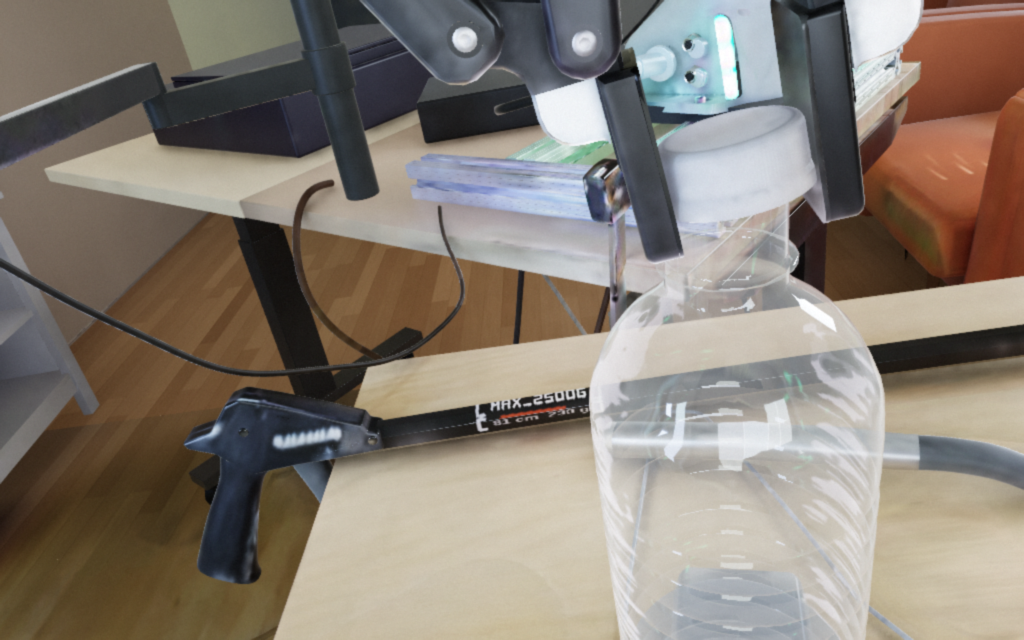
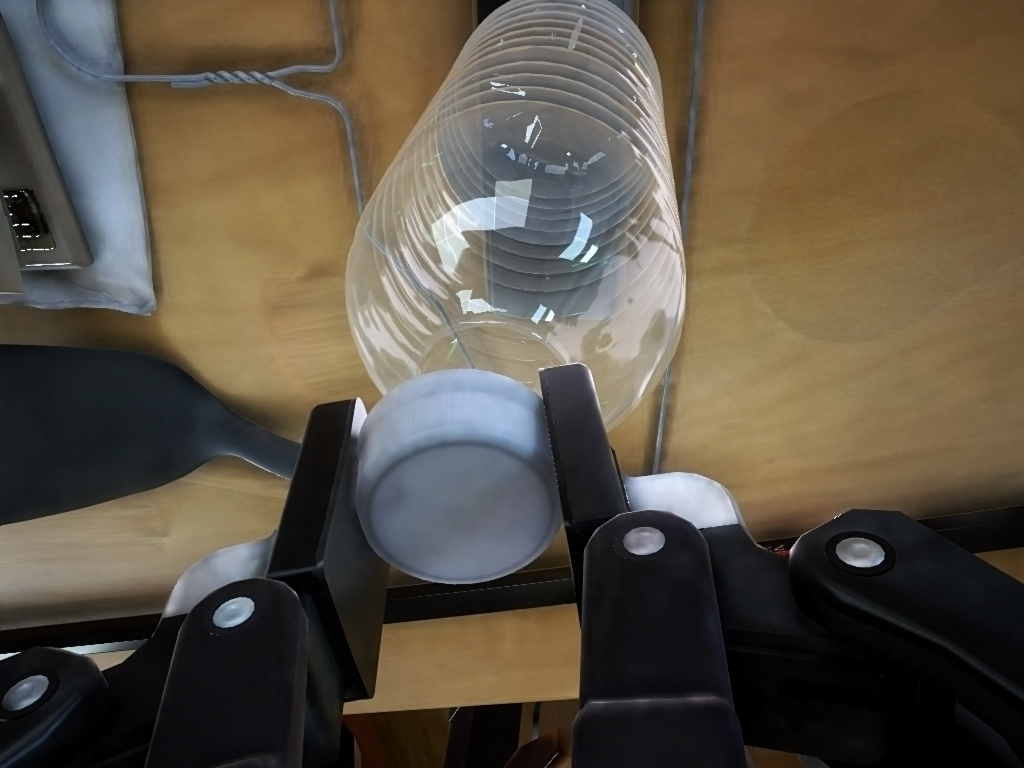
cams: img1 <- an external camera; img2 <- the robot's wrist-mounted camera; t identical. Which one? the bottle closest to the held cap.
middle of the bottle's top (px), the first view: (724, 251)
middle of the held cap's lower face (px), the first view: (737, 191)
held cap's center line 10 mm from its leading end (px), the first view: (727, 140)
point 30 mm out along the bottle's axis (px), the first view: (720, 98)
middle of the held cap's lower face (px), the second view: (461, 453)
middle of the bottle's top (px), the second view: (491, 405)
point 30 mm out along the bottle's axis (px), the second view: (462, 546)
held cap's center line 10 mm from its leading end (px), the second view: (462, 503)
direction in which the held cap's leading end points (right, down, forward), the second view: [-0.06, -0.57, 0.82]
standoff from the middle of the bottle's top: 12.4 mm
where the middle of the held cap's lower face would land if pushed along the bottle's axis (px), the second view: (473, 402)
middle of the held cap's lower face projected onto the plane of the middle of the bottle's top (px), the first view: (738, 251)
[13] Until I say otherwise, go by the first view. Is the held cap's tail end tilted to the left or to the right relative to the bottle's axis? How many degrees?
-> 9° left
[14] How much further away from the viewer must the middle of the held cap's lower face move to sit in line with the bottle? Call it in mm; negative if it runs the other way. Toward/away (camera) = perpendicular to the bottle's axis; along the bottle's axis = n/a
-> 0.4
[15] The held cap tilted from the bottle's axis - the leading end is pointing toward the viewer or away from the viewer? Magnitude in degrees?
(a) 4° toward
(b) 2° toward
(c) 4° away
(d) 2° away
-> b
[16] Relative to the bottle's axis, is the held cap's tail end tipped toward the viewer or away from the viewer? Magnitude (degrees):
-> 2° away
